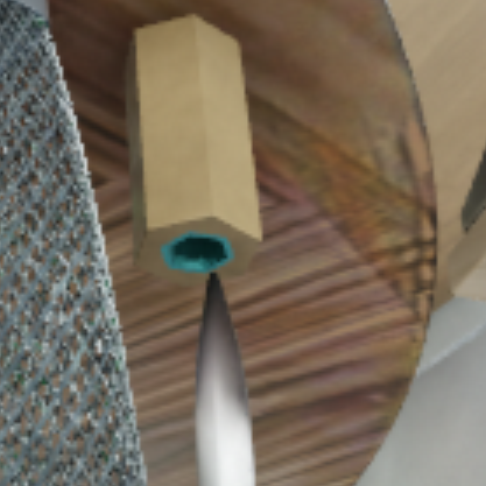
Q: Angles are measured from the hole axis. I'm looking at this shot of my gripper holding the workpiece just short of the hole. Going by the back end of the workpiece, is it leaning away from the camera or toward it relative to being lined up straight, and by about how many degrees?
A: Away from the camera, 5°
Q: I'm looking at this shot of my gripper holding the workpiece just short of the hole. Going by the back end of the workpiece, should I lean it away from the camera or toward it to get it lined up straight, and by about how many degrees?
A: Toward the camera, 5°
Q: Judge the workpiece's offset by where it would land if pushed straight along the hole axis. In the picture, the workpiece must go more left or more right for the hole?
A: More left
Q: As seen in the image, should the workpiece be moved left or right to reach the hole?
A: Left
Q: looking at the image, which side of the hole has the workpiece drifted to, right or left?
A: right
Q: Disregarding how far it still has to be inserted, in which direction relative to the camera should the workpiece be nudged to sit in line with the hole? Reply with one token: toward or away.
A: toward
